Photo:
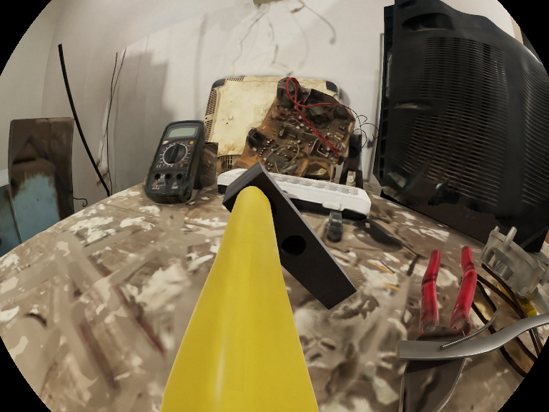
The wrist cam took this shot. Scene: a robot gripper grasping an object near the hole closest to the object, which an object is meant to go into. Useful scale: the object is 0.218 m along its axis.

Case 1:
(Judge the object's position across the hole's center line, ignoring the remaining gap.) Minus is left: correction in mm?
2 mm
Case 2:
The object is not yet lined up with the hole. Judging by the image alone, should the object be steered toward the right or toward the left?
Toward the right
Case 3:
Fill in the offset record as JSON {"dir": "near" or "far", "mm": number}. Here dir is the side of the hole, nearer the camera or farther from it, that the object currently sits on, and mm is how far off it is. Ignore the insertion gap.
{"dir": "near", "mm": 5}
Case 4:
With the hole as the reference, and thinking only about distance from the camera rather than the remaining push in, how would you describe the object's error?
Closer to the camera than the target
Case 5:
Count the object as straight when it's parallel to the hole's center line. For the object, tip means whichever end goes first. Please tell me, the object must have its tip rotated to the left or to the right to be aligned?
To the left.
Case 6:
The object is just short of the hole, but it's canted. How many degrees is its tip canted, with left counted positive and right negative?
-4°
